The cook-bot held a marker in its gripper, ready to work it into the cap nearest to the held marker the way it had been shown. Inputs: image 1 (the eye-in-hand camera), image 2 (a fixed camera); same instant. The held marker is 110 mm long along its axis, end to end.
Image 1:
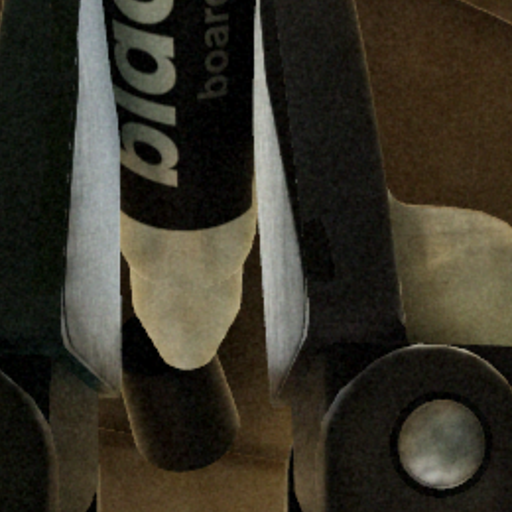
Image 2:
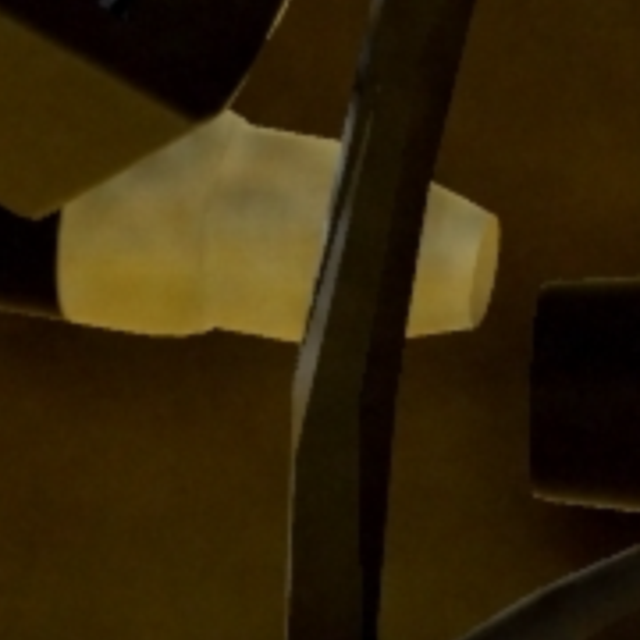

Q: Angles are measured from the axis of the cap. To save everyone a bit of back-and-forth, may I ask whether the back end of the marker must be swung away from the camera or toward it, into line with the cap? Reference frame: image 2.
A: Toward
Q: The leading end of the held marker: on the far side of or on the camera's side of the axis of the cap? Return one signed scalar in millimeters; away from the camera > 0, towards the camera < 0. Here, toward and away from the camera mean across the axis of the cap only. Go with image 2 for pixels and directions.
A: -1
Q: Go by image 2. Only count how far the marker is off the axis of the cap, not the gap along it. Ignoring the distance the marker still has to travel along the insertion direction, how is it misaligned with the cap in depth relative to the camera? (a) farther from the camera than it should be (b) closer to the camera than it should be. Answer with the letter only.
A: b
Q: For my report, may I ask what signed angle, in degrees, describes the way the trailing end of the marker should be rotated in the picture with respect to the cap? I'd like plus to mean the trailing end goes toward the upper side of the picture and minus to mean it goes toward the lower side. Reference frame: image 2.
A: -7.9°
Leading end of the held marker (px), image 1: (187, 347)
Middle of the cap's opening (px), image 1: (159, 340)
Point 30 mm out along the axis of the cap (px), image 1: (110, 181)
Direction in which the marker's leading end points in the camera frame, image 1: [0.03, 0.71, 0.70]
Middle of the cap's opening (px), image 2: (541, 390)
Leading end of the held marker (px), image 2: (484, 271)
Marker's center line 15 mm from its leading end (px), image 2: (278, 234)
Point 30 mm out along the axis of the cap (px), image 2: (115, 374)
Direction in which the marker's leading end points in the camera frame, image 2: [0.97, 0.18, -0.15]
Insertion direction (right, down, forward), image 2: [1.00, 0.04, -0.05]
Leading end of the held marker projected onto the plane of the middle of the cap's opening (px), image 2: (545, 273)
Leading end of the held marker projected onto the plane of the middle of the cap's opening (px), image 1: (192, 367)
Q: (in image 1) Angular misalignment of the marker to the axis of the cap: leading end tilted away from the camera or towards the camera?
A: Away
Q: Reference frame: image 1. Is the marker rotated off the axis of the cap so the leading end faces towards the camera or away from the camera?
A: Away
